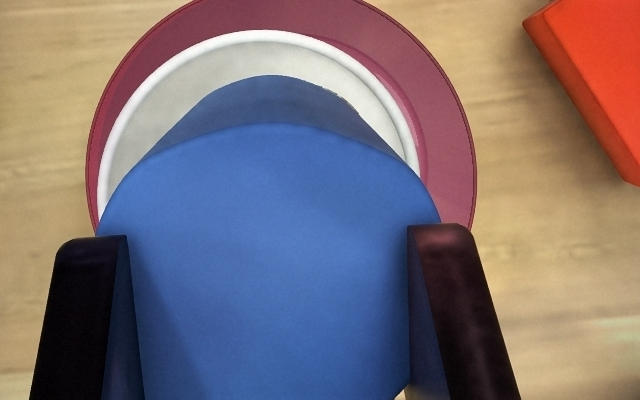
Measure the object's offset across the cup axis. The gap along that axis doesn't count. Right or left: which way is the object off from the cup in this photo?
It's off to the right.
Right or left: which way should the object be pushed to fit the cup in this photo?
It should be pushed to the left.
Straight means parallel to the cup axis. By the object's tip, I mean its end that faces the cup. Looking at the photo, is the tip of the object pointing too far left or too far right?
It's pointing too far left.
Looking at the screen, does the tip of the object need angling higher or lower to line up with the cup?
Lower
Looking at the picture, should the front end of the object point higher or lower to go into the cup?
lower
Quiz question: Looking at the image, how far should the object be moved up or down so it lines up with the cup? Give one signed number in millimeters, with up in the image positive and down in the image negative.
-10 mm
